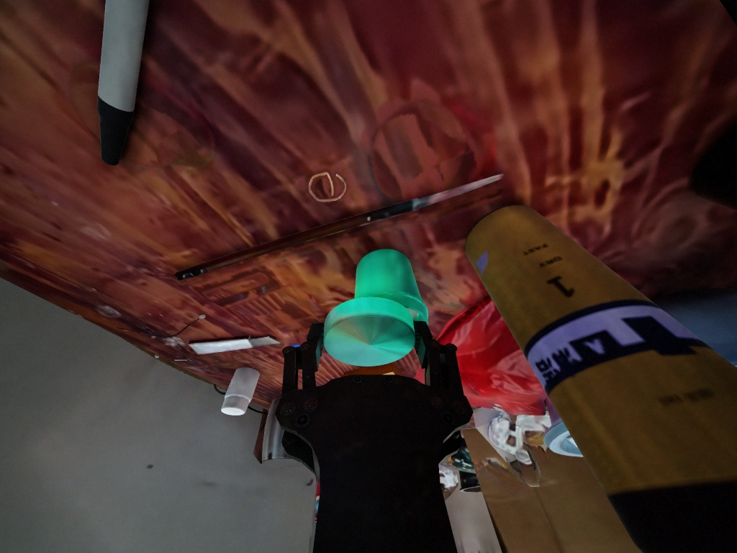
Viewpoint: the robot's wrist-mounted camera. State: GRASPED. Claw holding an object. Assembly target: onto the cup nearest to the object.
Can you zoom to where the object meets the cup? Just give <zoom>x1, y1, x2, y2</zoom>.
<zoom>260, 210, 480, 430</zoom>
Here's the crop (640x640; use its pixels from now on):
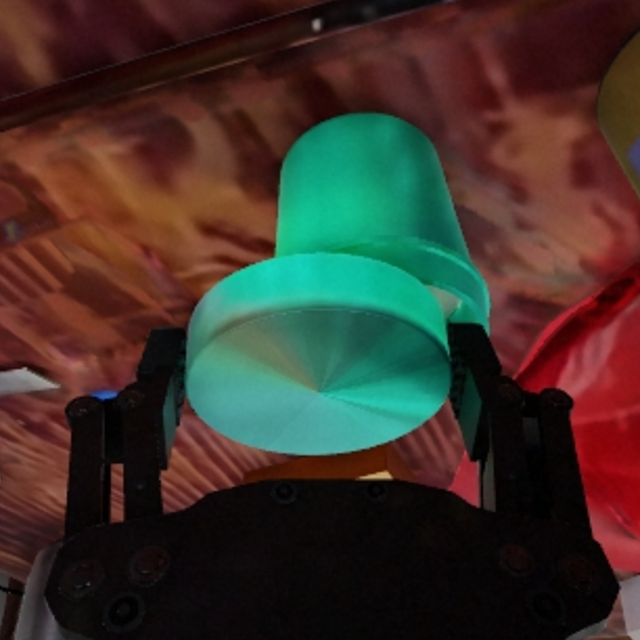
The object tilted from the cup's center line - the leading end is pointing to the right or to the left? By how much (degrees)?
0°
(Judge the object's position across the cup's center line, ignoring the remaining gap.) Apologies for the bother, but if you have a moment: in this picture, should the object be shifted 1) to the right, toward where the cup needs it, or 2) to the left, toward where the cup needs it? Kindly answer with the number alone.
1
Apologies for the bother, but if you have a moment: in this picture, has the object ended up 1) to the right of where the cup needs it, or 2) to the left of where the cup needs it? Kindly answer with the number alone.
2
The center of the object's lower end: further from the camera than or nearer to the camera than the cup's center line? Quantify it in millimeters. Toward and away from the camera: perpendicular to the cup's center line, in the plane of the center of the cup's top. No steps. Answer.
10.3 mm nearer
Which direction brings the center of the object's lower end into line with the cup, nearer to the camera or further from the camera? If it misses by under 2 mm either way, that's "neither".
further
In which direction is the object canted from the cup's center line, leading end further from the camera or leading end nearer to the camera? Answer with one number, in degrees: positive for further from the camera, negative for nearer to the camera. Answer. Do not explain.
-1
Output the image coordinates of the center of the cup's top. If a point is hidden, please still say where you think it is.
(379, 347)
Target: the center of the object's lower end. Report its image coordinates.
(317, 339)
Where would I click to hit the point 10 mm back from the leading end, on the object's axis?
(318, 373)
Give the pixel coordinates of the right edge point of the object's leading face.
(444, 330)
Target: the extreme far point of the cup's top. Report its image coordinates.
(381, 405)
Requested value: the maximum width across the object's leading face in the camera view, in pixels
257
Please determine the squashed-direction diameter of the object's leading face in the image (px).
153
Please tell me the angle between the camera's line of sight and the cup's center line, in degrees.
55
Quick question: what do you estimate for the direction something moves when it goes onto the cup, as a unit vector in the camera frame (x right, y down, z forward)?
[-0.03, -0.67, 0.75]
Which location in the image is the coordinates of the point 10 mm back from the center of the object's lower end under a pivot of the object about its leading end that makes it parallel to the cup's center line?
(318, 373)
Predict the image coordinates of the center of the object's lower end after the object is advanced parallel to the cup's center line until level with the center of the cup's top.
(316, 328)
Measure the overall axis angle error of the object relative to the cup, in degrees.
1
